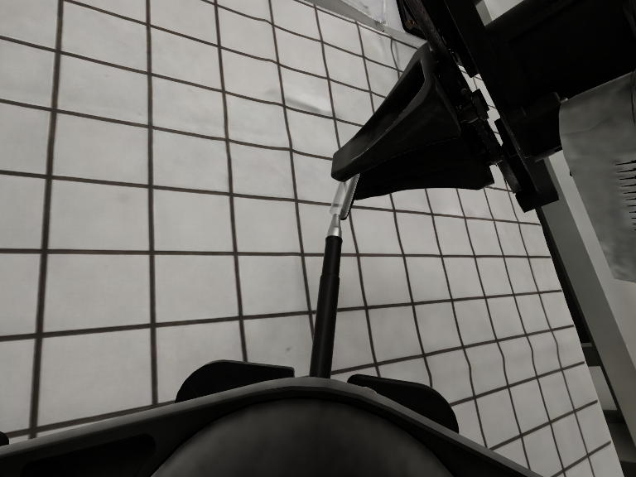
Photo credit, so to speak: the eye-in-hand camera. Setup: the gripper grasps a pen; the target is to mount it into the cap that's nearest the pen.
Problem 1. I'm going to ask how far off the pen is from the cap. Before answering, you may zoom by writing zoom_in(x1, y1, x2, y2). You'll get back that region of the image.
zoom_in(290, 170, 390, 270)
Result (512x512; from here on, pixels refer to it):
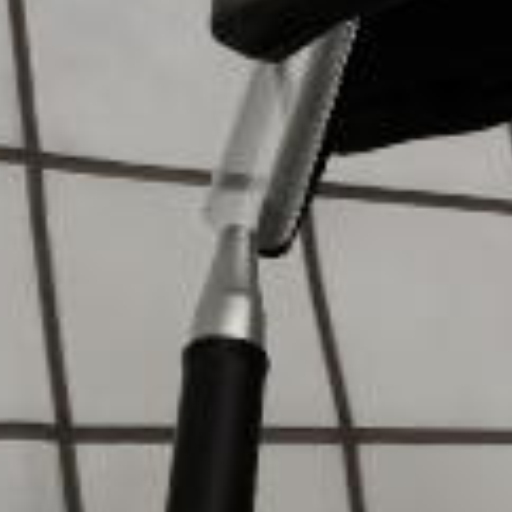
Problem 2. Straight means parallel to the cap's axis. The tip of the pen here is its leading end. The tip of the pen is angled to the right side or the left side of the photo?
It is angled to the left side.
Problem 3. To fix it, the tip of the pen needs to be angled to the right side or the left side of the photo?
It needs to be angled to the right side.
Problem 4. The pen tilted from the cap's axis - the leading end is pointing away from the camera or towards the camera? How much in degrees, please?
away, 3°
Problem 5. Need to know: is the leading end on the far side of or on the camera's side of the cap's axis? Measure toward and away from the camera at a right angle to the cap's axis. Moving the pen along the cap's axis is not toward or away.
camera's side
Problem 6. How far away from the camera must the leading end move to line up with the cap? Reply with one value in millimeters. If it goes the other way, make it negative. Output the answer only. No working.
3.4
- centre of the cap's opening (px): (247, 221)
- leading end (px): (238, 232)
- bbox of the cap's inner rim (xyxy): [205, 193, 288, 248]
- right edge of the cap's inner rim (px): (288, 234)
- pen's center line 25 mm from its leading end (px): (216, 443)
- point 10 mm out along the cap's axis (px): (221, 298)
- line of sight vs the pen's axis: 53°
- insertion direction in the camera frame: [0.28, -0.81, 0.51]
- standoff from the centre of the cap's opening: 4.1 mm
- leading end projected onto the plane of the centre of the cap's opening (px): (248, 201)
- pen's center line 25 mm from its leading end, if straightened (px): (170, 438)
